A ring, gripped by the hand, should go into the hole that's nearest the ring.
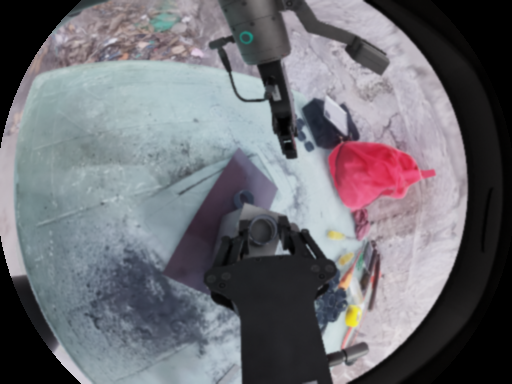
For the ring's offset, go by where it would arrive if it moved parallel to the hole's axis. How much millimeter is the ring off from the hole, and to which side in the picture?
6.0 mm to the right
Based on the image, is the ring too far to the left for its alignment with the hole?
No
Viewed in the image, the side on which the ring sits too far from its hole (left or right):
Right
